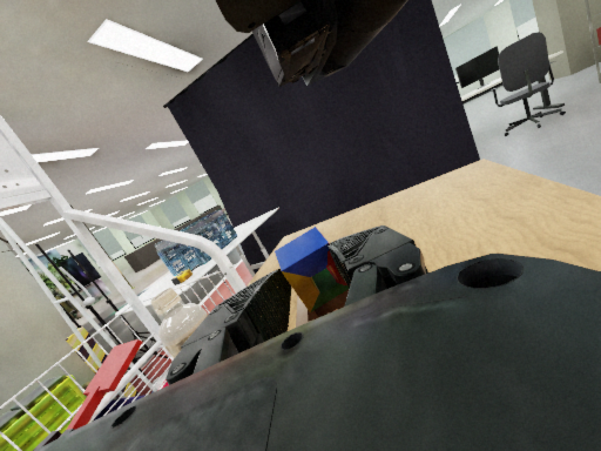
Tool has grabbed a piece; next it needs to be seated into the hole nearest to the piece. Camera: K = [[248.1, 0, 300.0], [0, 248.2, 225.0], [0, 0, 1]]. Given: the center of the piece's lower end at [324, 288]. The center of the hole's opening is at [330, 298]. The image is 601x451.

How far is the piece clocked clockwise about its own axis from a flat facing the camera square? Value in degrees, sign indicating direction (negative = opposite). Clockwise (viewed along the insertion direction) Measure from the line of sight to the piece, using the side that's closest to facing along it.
+0.9
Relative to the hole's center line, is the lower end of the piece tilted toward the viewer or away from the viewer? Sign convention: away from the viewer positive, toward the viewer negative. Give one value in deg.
+12.5
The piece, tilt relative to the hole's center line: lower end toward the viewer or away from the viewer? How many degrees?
12.5° away
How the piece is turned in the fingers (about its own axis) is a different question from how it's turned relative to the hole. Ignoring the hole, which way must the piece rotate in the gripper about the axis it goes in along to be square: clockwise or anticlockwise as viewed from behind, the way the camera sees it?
clockwise
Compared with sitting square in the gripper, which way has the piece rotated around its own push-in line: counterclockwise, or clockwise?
It has rotated counterclockwise, by 8.8 degrees.
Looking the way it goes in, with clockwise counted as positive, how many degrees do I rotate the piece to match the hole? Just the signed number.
+10.8
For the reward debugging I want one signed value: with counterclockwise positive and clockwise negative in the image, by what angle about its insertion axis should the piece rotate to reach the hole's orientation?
-10.8°
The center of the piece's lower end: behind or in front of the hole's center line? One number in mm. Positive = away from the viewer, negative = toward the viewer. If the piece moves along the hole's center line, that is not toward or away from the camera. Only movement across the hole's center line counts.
+4.6
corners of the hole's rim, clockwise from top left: [307, 297], [349, 279], [358, 300], [307, 321]
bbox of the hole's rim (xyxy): [307, 279, 358, 321]
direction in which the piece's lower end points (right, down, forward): [0.45, 0.78, 0.44]
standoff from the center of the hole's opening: 5.8 mm
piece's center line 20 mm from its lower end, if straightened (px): [311, 262]
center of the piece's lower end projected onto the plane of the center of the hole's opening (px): [328, 295]
